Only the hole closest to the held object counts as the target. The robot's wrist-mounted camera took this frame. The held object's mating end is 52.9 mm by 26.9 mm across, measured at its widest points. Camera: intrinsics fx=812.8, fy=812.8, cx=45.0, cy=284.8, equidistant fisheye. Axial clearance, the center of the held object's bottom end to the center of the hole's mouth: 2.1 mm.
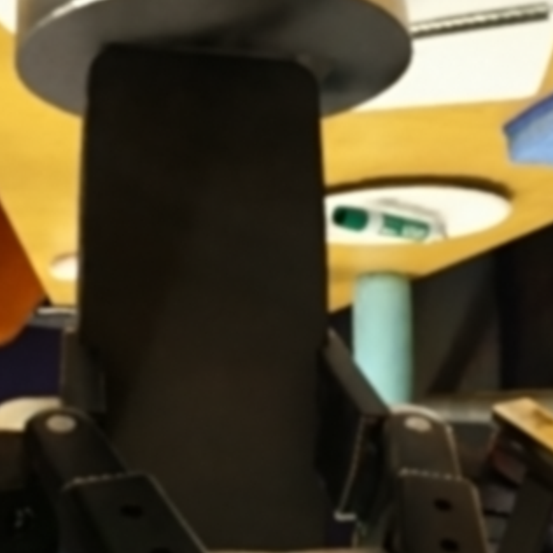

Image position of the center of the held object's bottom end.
(195, 74)

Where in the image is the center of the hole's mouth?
(214, 73)

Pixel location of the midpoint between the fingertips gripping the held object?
(197, 371)

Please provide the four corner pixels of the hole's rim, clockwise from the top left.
(106, 41), (343, 58), (303, 100), (94, 89)

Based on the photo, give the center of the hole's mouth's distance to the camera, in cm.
19.6 cm

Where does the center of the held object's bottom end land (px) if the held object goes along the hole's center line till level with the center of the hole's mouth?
(195, 66)

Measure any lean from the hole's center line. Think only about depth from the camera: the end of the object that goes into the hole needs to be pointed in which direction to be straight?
Toward the camera

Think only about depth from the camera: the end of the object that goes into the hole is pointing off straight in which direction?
Away from the camera

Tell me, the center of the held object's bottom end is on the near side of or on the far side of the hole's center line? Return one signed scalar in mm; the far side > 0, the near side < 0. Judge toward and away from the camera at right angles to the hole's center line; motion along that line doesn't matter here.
-4.1

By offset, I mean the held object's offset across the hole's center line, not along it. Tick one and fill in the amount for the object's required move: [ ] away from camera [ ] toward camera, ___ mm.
Away from camera, 4.1 mm

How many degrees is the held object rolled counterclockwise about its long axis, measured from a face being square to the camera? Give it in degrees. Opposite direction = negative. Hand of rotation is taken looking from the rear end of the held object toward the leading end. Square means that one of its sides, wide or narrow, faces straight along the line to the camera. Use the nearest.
-11.0

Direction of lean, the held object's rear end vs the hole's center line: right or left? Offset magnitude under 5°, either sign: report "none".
none

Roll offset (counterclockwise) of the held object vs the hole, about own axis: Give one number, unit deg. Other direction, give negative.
1.4

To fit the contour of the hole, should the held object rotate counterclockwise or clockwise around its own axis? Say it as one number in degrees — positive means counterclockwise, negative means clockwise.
-1.4
